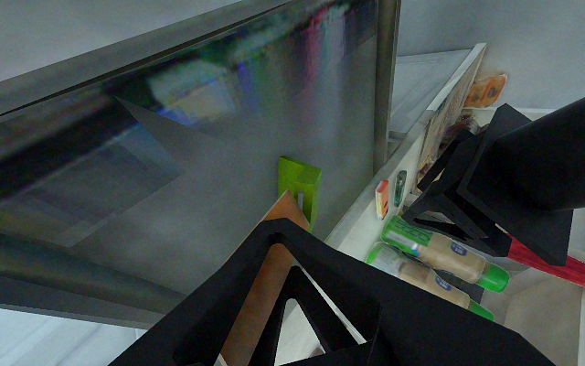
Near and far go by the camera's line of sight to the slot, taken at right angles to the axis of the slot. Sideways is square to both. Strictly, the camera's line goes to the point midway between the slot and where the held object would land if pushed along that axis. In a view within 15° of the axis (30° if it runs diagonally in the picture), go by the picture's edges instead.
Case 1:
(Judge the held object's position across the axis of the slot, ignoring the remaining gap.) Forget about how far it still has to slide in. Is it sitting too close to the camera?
Yes
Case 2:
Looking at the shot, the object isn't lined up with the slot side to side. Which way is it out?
Left
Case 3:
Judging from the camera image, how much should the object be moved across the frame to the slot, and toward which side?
2.5 mm toward the right
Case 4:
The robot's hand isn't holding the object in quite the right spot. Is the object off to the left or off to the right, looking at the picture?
It's off to the left.
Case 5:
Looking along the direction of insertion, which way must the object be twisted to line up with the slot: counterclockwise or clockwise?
clockwise
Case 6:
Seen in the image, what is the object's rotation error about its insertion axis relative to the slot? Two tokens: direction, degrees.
anticlockwise 34
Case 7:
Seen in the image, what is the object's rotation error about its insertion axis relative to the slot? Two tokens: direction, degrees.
anticlockwise 34
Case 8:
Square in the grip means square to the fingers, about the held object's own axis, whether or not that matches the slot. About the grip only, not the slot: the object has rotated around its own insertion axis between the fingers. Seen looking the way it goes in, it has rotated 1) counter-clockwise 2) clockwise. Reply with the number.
1
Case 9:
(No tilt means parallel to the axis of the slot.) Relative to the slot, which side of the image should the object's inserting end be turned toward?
Left
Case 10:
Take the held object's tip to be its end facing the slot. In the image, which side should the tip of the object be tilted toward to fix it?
Left
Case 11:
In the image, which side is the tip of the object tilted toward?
Right
